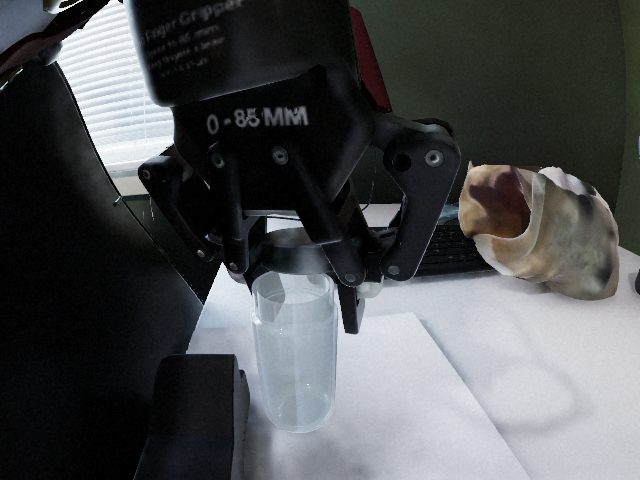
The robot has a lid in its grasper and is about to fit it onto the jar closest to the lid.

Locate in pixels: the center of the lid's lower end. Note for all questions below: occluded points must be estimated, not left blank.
(306, 260)

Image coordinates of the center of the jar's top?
(292, 284)

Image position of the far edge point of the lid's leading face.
(305, 250)

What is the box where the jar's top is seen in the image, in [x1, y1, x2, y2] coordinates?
[251, 267, 334, 306]

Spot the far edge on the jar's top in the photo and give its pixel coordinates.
(293, 266)

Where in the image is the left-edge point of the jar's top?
(251, 285)

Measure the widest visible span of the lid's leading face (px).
88

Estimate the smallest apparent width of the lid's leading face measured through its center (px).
25

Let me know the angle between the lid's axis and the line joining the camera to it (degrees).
74

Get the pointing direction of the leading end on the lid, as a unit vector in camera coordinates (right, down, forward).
[0.02, 0.98, 0.22]

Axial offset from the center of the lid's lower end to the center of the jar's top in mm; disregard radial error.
4.5 mm

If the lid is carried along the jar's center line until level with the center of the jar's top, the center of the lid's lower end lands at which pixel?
(306, 269)

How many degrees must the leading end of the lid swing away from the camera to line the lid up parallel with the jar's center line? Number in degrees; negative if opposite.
8

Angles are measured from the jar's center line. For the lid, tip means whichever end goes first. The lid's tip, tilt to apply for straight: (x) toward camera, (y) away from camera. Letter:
y

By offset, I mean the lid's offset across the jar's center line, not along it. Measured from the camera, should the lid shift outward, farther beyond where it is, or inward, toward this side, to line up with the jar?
Inward
